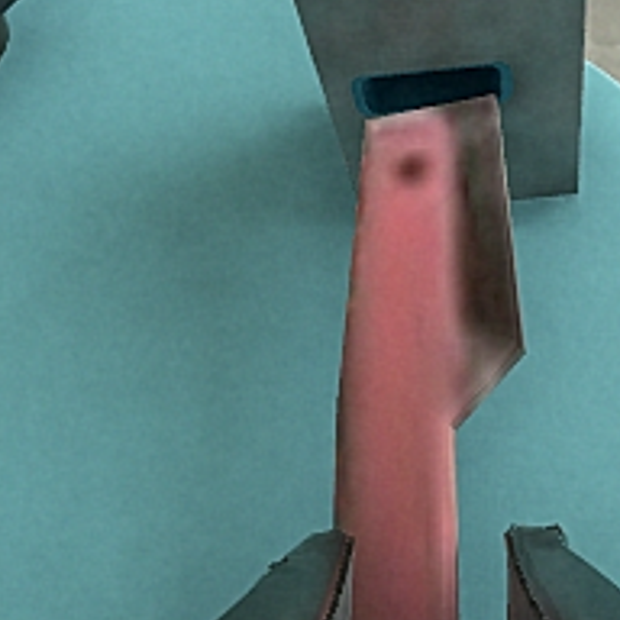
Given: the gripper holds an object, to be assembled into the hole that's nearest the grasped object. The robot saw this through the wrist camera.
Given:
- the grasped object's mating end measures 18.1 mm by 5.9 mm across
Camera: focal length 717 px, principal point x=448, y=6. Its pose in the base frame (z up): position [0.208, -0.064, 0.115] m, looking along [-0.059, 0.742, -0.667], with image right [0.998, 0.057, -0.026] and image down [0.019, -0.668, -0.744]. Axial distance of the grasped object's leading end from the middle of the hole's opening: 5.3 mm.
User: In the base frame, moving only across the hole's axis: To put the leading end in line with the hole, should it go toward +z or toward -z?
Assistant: -z
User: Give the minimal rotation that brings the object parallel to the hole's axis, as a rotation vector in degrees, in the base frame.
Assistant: [-7, -1, 1]
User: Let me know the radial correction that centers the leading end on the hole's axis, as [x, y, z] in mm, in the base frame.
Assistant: [0.2, 0.0, -1.7]
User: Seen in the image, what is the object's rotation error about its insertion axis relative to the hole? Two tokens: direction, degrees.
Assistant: anticlockwise 6
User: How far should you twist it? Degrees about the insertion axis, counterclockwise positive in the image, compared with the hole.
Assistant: -6
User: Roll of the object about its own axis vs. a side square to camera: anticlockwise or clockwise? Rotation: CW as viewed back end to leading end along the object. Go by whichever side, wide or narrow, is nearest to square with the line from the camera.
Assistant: Anticlockwise
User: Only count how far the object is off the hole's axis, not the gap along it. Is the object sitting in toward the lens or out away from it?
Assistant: in
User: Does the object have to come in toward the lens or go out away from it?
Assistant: out
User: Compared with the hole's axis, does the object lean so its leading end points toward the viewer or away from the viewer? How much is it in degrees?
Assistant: 7° toward
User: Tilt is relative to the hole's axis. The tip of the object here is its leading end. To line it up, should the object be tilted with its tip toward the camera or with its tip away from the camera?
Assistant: Tilt it 7° with its tip away from the camera.
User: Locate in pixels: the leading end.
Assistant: x=432, y=111
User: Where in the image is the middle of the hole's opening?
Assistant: x=432, y=89
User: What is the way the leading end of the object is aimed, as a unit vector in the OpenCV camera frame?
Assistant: [-0.04, -0.75, 0.66]
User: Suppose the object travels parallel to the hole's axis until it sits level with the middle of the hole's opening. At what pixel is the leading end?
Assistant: x=431, y=81
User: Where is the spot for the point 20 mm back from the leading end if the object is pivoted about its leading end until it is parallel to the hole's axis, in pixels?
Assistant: x=437, y=249
